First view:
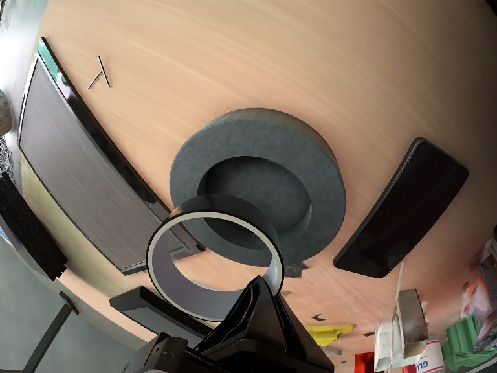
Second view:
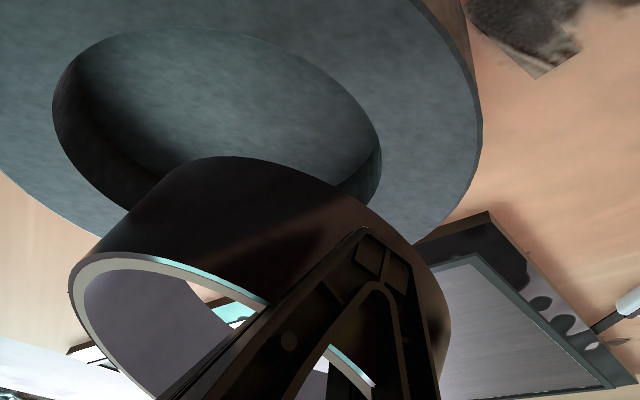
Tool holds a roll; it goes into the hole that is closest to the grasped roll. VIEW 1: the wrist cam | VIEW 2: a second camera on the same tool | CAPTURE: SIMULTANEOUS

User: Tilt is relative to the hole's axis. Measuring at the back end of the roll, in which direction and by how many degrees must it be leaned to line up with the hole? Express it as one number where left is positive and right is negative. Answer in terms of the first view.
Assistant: +5°

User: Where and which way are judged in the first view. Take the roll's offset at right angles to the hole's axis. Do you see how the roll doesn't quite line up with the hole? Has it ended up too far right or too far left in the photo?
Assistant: It's ended up too far left.

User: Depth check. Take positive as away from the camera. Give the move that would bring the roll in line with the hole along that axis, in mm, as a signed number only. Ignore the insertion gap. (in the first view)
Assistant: -23.5

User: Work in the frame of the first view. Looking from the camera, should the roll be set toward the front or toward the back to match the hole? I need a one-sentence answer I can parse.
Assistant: It should be set toward the front.

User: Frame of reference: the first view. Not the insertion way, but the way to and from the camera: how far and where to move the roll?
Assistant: 23.5 mm closer to the camera

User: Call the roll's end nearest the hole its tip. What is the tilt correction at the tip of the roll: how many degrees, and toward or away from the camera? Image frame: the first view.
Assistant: 21° toward the camera

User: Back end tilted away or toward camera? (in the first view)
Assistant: toward

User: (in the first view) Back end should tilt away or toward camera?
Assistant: away
